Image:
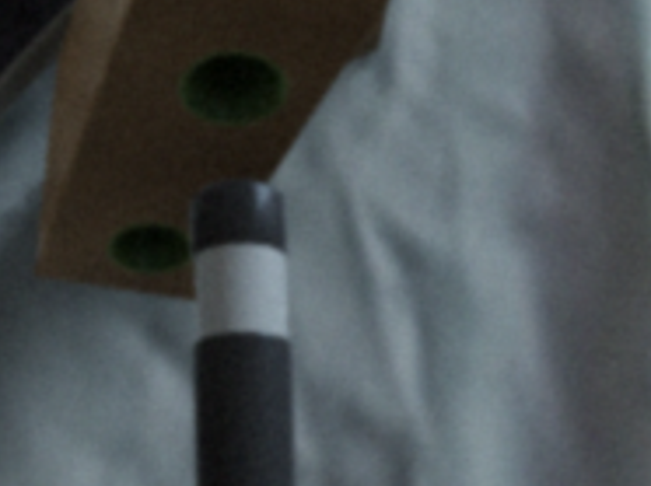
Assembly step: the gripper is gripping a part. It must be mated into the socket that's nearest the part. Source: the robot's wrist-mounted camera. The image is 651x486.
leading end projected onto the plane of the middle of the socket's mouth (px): (234, 93)
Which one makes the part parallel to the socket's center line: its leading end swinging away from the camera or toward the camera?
away
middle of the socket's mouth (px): (233, 89)
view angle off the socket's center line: 44°
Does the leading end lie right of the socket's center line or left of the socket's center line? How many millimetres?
0.1 mm right
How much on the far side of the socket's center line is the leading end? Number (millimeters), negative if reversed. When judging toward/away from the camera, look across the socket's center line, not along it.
+0.6
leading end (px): (237, 194)
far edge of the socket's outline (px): (234, 123)
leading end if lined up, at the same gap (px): (236, 190)
